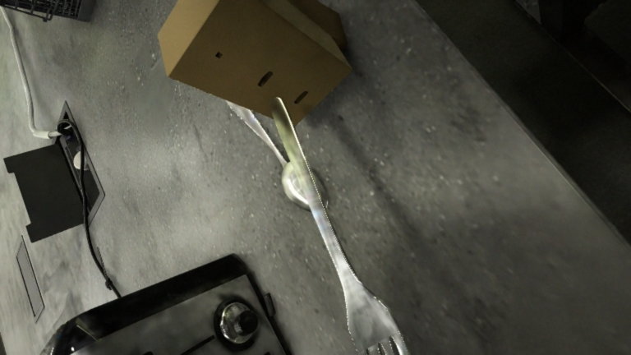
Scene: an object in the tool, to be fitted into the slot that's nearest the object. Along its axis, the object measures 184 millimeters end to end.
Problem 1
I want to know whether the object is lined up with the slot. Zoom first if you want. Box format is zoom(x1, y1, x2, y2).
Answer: zoom(210, 40, 330, 160)
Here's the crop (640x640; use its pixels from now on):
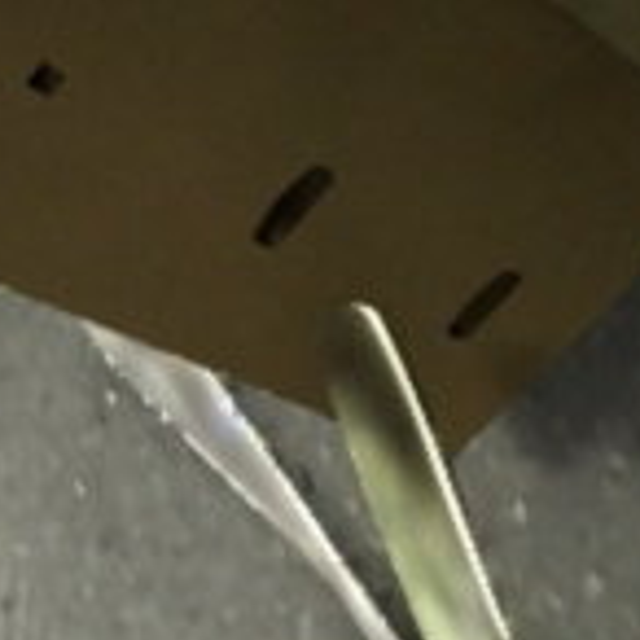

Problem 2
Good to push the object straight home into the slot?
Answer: Not yet. Tilt the object's rear end 7.5° away from the viewer, pivoting on its leading end. Shift the object 4.4 mm toward the viewer. Then push it straight in.

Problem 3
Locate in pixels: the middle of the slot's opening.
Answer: (292, 206)

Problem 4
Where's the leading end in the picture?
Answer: (339, 318)

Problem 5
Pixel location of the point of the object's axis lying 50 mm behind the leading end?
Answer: (465, 612)

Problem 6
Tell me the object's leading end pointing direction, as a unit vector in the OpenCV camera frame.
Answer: [-0.33, -0.74, 0.58]

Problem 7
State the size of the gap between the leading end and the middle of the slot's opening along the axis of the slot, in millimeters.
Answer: 15.4 mm

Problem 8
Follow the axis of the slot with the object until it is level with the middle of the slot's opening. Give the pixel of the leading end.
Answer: (301, 232)
